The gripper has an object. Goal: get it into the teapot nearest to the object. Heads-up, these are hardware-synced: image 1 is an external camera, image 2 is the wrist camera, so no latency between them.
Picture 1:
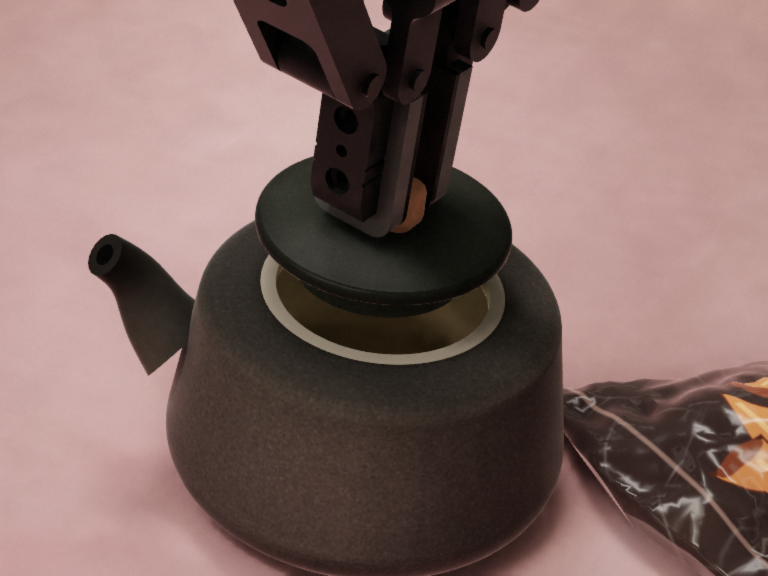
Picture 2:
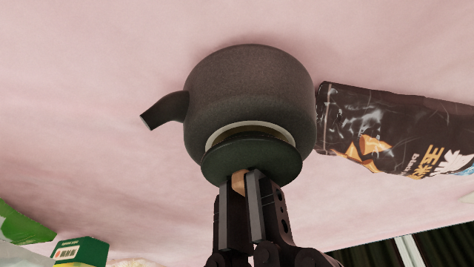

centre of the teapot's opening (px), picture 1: (383, 286)
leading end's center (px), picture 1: (379, 264)
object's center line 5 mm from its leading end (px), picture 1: (381, 247)
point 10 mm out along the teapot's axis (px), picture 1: (387, 252)
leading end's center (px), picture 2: (250, 152)
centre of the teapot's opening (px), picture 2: (250, 151)
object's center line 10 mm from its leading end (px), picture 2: (251, 165)
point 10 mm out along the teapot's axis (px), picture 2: (250, 164)
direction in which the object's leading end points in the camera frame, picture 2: [-0.01, -0.76, 0.64]
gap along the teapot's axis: 3.6 mm
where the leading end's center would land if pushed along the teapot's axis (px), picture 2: (250, 147)
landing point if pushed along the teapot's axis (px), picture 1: (377, 276)
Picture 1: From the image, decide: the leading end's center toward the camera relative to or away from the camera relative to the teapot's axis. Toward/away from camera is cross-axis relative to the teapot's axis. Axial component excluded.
away
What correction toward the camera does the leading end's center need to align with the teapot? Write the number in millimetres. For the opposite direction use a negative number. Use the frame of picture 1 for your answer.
3.7
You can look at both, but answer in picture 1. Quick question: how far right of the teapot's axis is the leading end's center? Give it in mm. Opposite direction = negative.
-1.6
